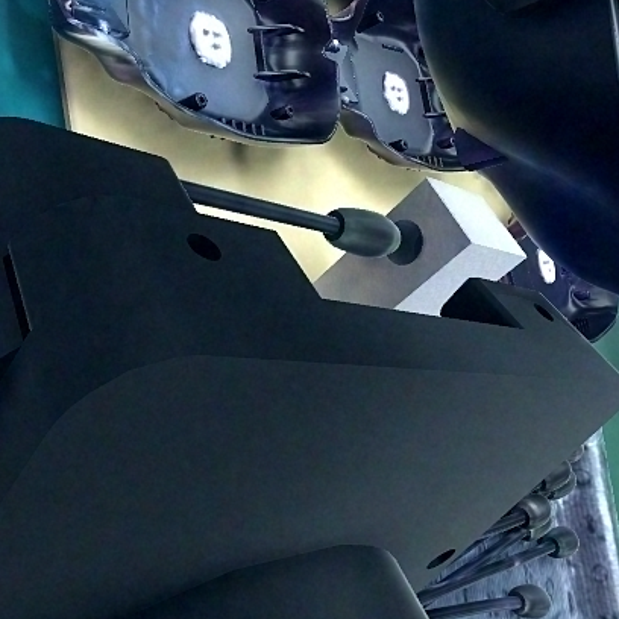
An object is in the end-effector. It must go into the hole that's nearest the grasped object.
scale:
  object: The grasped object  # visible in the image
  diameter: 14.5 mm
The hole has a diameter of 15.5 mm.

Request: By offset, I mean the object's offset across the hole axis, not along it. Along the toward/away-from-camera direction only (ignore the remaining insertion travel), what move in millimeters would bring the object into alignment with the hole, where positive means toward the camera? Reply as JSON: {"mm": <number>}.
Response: {"mm": -4.0}
